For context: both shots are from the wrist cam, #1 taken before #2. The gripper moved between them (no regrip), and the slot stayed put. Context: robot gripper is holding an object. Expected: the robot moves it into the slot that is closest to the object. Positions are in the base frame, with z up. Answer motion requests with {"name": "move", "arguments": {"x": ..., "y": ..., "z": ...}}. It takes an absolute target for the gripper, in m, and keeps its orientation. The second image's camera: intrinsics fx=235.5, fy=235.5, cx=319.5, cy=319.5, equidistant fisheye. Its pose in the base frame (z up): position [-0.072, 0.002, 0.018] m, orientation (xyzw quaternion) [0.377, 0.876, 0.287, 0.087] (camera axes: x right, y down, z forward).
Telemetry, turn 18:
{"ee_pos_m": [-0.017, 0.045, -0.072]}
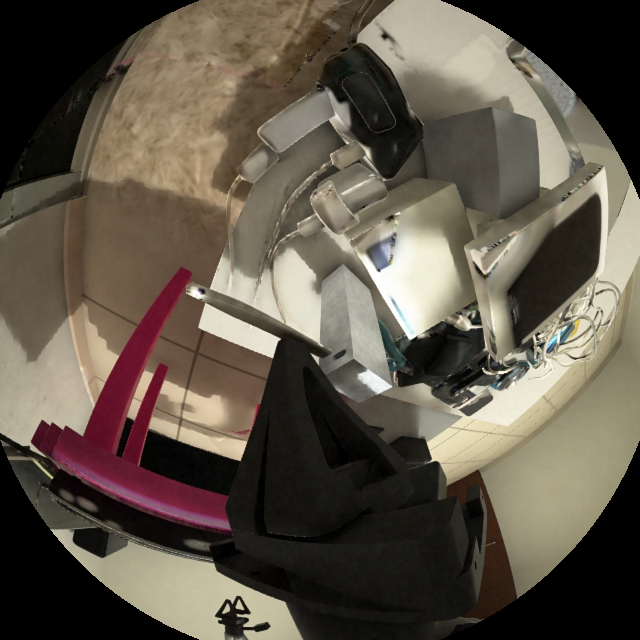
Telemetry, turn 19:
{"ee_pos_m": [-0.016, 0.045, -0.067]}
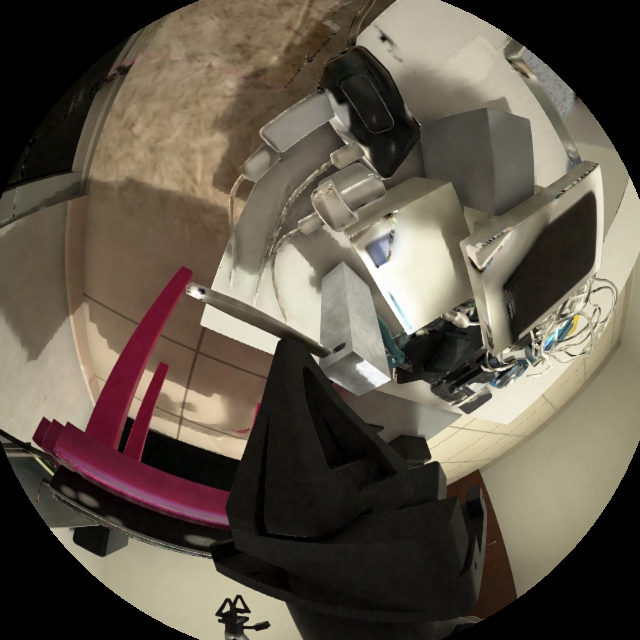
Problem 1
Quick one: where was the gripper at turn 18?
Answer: [-0.017, 0.045, -0.072]

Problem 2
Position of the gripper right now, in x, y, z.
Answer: [-0.016, 0.045, -0.067]

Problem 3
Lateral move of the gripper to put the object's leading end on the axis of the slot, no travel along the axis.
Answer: {"name": "move", "arguments": {"x": -0.022, "y": 0.045, "z": -0.069}}
